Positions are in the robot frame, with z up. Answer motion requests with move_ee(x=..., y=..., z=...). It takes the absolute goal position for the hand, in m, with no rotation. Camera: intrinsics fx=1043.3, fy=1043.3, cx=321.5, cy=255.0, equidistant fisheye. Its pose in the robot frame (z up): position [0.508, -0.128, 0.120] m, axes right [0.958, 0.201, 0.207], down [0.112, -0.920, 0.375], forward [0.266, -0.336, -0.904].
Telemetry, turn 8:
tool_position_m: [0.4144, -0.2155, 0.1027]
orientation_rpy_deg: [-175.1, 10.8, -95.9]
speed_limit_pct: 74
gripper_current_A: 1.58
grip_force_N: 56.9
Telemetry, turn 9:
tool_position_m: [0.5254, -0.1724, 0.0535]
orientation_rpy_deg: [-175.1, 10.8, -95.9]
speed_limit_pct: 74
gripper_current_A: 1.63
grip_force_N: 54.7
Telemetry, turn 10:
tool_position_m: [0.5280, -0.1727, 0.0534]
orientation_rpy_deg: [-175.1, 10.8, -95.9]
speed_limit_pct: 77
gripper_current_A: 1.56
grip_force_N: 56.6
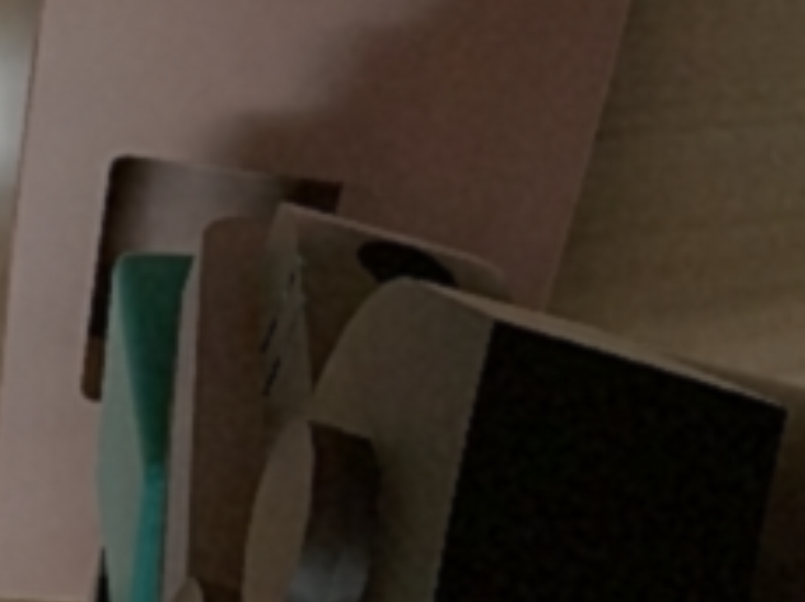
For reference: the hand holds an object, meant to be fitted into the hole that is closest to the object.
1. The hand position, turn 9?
[0.5254, -0.1724, 0.0535]
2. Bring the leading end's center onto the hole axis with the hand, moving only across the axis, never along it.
move_ee(x=0.5280, y=-0.1726, z=0.0534)
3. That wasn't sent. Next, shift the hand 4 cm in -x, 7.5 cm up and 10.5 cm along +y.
move_ee(x=0.4880, y=-0.0677, z=0.1284)
